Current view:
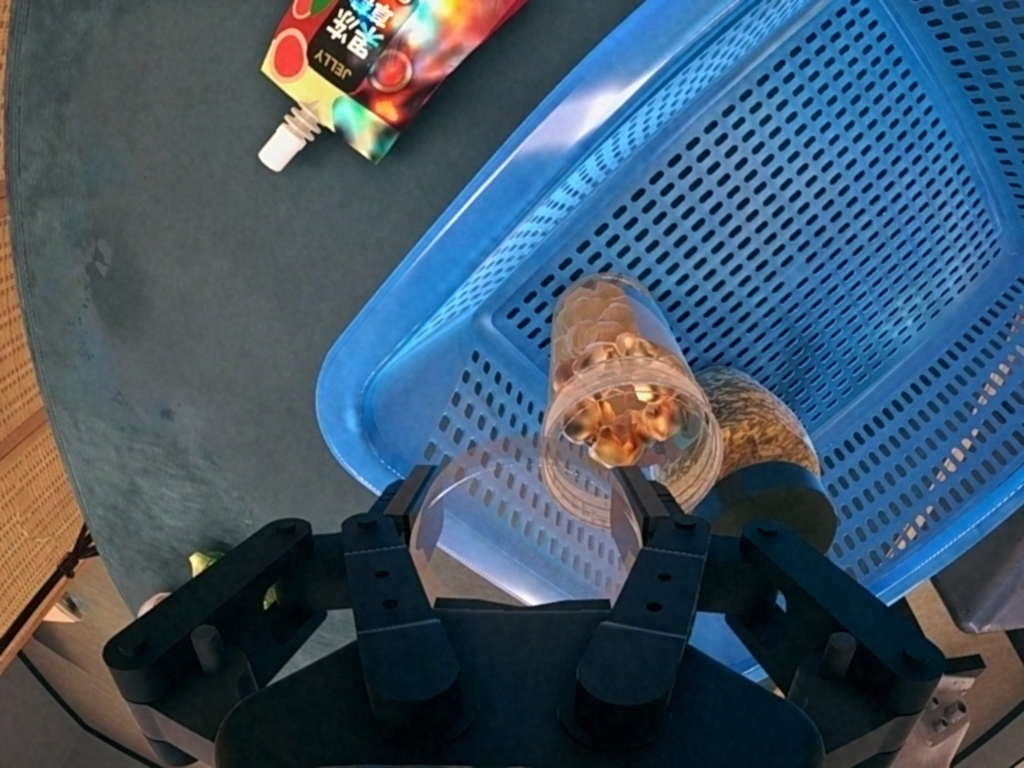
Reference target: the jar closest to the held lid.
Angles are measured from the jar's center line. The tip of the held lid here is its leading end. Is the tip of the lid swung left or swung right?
It's swung left.
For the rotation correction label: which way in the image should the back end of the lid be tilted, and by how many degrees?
Left, 5°
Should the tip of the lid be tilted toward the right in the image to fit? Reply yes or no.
yes
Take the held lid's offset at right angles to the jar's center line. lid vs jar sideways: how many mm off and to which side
29.8 mm, left
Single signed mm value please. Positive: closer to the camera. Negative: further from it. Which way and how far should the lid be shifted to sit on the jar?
1.4
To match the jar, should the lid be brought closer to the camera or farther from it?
Closer
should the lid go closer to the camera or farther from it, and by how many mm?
closer to the camera, 1.4 mm
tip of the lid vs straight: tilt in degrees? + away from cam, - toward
+14°
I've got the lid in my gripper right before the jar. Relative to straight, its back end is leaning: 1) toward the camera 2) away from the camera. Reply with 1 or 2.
1
